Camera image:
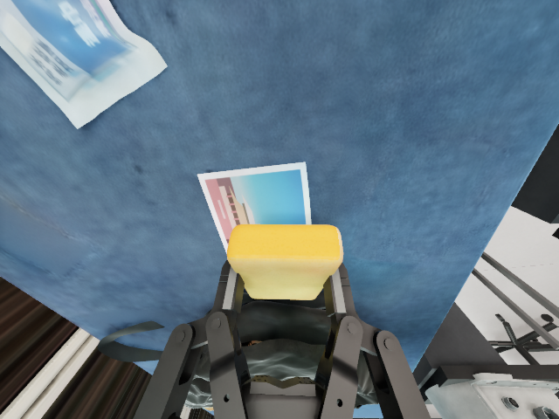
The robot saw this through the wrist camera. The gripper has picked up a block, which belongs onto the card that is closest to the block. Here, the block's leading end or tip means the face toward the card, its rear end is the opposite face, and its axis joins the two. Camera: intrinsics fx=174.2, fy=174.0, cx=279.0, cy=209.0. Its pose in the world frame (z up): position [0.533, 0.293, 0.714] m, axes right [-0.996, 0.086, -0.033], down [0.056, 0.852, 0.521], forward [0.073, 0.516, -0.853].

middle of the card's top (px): [265, 234]
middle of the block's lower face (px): [283, 254]
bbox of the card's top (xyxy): [197, 163, 312, 278]
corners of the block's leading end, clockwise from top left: [235, 221], [335, 223], [312, 274], [254, 272]
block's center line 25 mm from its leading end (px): [283, 284]
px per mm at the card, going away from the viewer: 0.8
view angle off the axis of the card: 40°
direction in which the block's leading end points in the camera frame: [0.02, -0.79, 0.61]
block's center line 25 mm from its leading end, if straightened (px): [283, 278]
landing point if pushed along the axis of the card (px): [284, 235]
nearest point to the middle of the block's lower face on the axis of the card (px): [261, 253]

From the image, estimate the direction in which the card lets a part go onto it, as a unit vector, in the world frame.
[0.00, 0.00, -1.00]

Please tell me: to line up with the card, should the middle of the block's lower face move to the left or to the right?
left

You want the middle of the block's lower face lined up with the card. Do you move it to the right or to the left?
left

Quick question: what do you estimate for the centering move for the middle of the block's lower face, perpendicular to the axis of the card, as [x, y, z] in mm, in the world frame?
[19.3, -2.4, 0.0]

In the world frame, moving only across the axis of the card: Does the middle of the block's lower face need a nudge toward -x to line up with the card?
no

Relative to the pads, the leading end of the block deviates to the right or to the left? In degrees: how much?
0°

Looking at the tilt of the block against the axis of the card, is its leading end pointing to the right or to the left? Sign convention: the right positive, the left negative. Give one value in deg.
-2

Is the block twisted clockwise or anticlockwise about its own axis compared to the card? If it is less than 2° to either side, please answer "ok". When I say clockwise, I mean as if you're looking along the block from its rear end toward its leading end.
clockwise

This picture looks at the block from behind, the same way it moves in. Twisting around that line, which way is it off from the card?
Clockwise.

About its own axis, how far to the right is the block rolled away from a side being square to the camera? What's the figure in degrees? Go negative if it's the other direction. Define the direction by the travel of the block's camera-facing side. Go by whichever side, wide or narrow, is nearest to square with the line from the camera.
1

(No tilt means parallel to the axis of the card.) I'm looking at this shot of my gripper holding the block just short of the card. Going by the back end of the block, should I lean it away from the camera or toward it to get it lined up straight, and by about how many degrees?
Toward the camera, 21°
